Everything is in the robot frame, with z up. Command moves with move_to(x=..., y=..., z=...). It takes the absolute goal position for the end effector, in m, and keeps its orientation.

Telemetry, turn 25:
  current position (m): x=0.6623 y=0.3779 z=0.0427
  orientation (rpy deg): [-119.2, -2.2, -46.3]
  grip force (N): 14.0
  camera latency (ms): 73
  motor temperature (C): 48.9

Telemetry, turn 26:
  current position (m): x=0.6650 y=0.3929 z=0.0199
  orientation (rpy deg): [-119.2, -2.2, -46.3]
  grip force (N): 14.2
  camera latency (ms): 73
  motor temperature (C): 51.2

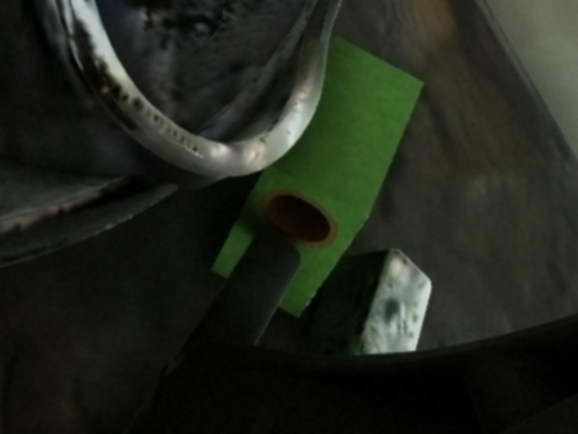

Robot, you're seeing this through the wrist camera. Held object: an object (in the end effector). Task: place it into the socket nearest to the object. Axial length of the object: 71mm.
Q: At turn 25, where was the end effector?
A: x=0.6623 y=0.3779 z=0.0427

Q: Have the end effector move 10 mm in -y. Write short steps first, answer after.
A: Now at x=0.6650 y=0.3929 z=0.0199
Move by x=0.0000 y=-0.0100 z=0.0000
x: 0.6650 + 0.0000 = 0.6650
y: 0.3929 - 0.0100 = 0.3829
z: 0.0199 + 0.0000 = 0.0199
Answer: move_to(x=0.6650, y=0.3829, z=0.0199)
